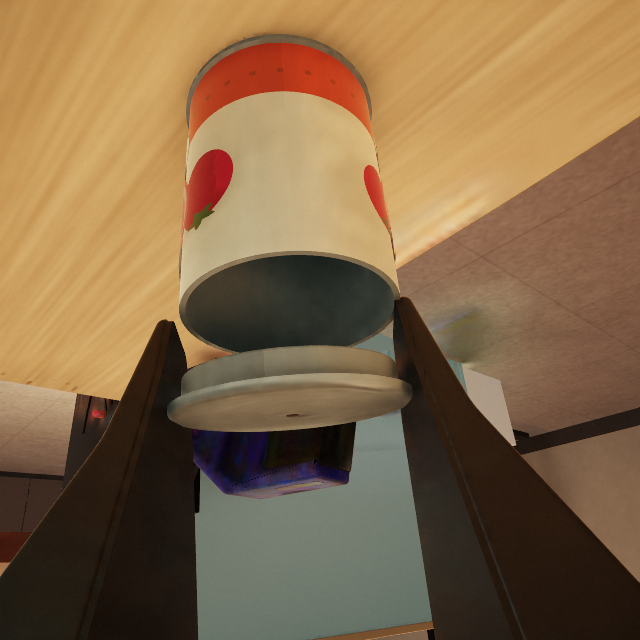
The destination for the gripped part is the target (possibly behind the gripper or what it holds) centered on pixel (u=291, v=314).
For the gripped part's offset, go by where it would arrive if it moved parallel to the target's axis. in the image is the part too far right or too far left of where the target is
too far left
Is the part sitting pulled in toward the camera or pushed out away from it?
Pushed out away from the camera, 2.2 mm.
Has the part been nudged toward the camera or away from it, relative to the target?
Away from it
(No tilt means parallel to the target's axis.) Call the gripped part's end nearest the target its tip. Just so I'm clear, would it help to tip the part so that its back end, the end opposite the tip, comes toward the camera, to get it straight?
Yes
